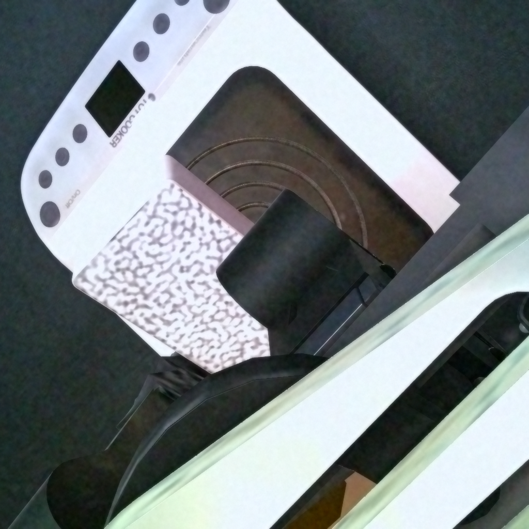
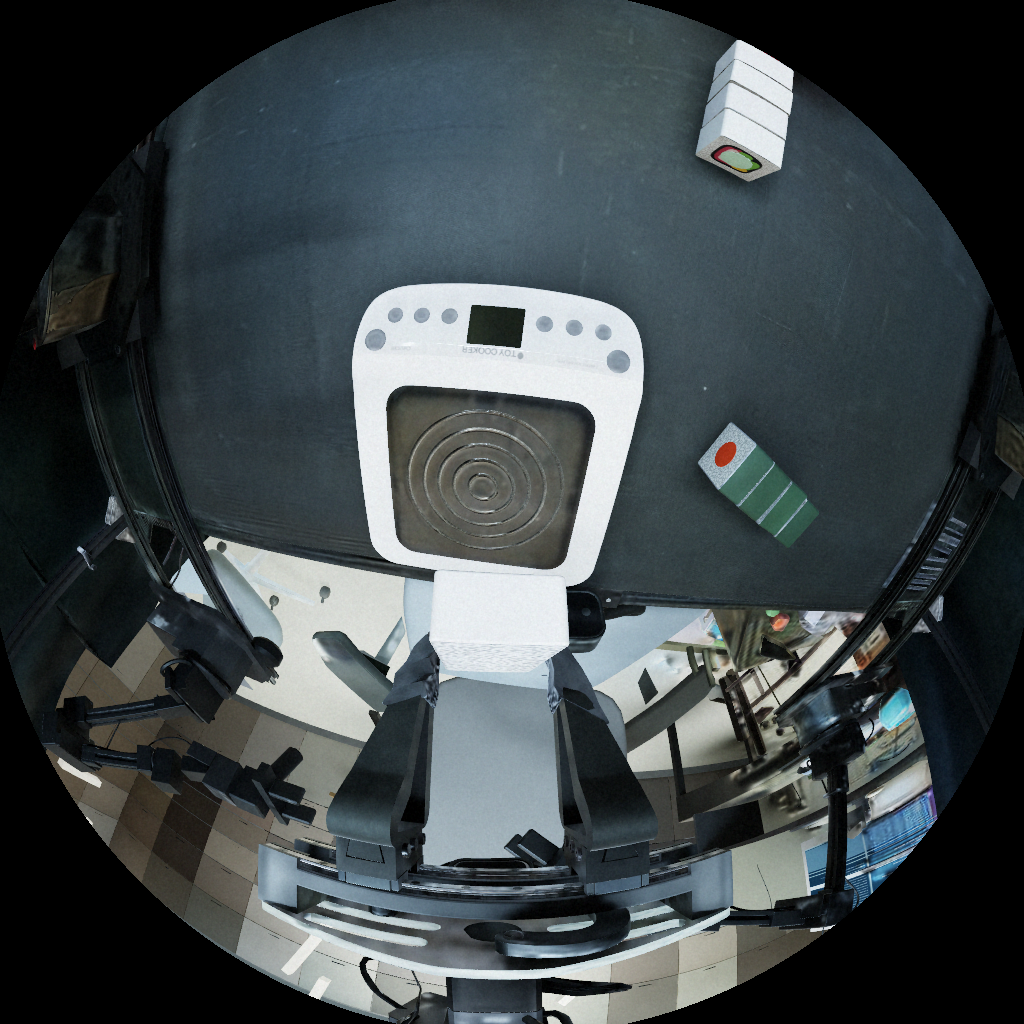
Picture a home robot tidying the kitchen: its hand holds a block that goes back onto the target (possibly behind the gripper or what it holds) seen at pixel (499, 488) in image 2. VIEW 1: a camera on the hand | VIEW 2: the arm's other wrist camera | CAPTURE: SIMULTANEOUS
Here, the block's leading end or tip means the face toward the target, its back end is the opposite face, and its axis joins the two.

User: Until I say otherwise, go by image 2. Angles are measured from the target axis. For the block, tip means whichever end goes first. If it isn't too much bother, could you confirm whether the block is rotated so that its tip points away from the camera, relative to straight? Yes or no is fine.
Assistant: No
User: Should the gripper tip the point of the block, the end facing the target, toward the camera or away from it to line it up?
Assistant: Away from it
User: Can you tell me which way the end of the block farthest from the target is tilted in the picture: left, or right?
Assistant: Right
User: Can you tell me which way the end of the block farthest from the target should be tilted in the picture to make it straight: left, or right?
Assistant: Left
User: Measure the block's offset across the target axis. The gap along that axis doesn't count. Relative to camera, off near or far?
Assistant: Near
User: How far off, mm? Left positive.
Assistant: -7 mm
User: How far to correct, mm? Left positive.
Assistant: 7 mm
